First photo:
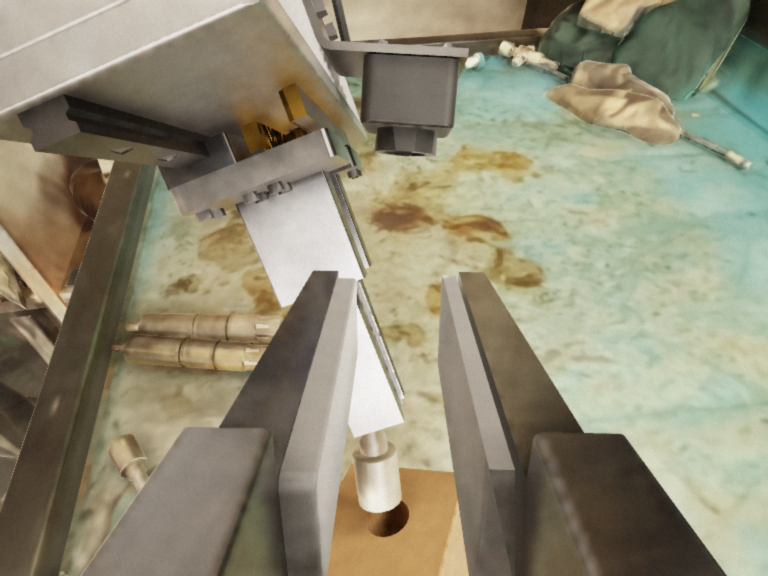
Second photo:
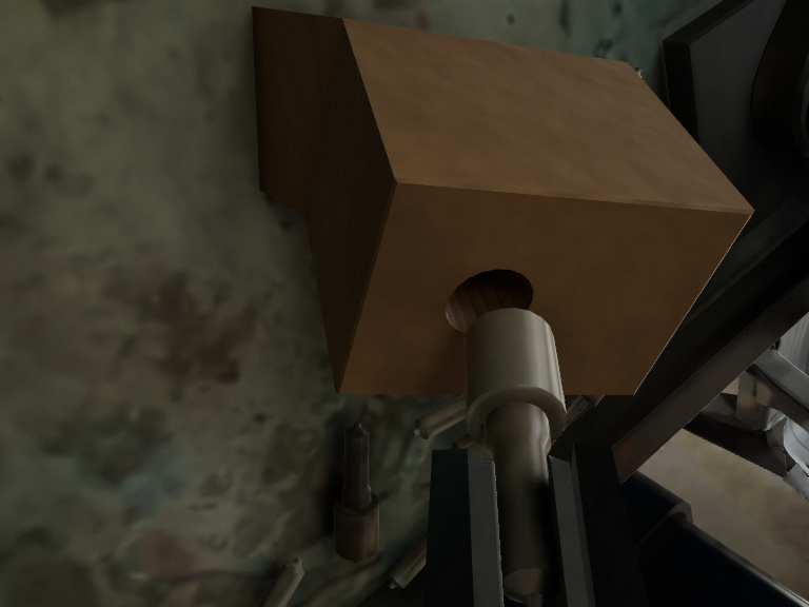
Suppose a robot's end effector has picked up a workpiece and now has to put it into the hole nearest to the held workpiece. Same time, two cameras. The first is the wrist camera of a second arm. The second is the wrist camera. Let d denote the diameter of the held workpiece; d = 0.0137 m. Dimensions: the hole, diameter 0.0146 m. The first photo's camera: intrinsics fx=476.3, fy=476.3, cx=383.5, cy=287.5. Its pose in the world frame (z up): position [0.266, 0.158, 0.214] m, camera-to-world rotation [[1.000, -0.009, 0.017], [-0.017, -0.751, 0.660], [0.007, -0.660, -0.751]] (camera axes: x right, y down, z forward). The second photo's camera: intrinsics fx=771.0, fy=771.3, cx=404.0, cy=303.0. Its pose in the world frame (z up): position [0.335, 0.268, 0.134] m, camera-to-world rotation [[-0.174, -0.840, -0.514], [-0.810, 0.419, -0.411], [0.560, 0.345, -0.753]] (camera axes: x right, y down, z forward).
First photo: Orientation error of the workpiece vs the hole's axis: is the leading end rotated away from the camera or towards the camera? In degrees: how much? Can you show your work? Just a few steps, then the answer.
Leading end at (380, 499)
20 mm back along its center line: (373, 441)
If it were straight, that would be at (363, 452)
The difference has a component of 7.7 px away from the camera
At about 2.17 px/mm, that's 7.7 / 2.17 = 3.5 mm
Its back end leans asin(3.5 / 20) = 10° that way, so its leading end points towards the camera
So: Towards, 10 degrees
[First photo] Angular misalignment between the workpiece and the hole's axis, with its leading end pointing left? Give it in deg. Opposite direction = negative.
11
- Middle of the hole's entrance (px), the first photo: (387, 517)
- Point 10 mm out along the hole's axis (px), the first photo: (379, 495)
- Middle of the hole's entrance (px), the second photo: (489, 303)
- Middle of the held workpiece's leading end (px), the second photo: (508, 341)
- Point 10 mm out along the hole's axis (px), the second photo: (507, 348)
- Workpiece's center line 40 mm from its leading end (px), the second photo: (530, 570)
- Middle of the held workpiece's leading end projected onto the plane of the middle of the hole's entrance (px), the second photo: (492, 303)
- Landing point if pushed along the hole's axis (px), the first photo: (387, 518)
